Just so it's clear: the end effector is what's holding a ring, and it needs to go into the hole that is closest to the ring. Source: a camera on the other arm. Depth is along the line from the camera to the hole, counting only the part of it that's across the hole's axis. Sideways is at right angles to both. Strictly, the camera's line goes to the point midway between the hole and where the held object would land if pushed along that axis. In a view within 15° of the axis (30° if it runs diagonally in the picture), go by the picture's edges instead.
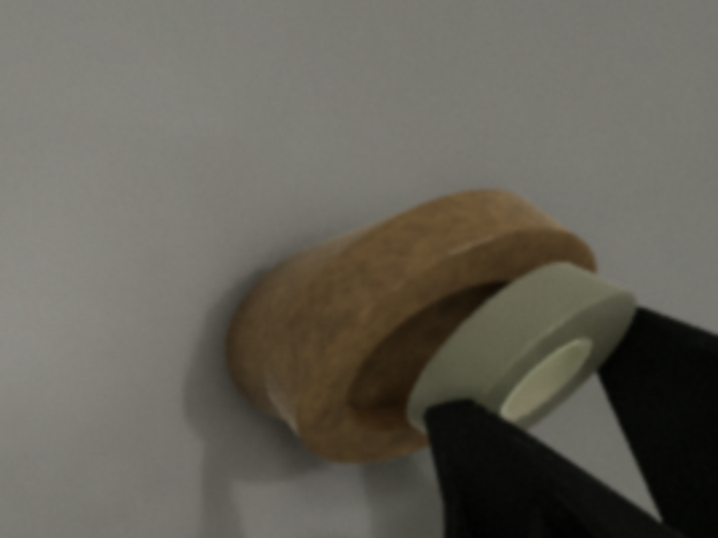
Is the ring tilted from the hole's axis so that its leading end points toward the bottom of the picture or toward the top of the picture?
down

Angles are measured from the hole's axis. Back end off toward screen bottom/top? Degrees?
Toward screen top, 11°

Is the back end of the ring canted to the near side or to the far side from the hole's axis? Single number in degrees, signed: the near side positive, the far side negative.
-14

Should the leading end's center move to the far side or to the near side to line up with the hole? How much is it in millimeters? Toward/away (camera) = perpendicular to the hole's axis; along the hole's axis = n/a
far side, 7.8 mm

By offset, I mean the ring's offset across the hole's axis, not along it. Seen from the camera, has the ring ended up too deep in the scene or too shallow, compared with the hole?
Too shallow
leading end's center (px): [485, 348]
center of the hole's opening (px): [437, 362]
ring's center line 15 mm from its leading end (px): [534, 376]
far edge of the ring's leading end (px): [503, 375]
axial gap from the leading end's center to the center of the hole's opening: 12.0 mm
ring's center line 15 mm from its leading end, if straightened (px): [518, 380]
